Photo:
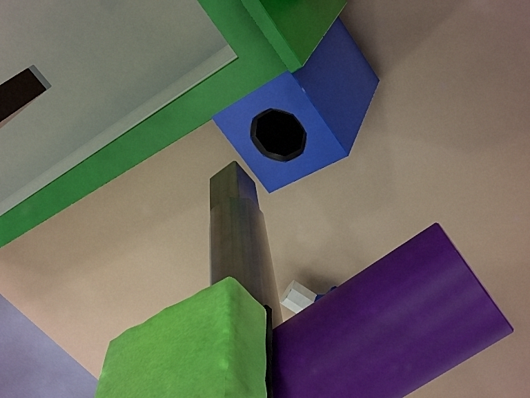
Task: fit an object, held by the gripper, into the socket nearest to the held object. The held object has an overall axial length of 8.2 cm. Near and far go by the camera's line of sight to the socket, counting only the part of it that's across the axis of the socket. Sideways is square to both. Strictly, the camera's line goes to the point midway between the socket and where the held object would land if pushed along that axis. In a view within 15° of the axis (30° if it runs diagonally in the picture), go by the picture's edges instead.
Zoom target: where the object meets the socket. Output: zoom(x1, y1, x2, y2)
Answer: zoom(100, 30, 350, 280)
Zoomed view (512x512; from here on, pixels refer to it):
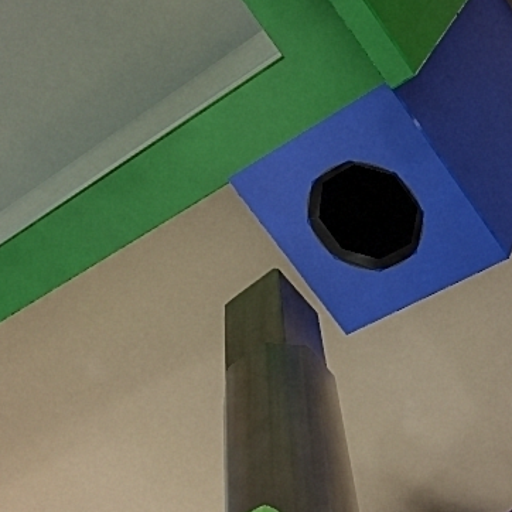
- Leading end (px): [270, 299]
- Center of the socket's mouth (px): [364, 217]
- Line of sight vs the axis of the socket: 34 degrees

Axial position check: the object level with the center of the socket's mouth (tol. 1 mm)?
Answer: No
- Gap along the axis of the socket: 21.7 mm
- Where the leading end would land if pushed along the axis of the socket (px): [328, 213]

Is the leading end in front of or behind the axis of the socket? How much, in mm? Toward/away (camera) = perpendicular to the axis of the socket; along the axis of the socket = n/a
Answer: 2.7 mm behind

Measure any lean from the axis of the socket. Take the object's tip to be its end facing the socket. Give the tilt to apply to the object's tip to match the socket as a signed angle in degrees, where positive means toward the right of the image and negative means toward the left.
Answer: +16°

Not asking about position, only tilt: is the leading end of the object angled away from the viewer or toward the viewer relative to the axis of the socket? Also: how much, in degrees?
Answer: 19 degrees away

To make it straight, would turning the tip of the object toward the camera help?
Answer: Yes

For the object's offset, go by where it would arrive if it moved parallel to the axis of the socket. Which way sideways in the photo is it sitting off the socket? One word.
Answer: left

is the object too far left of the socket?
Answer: yes
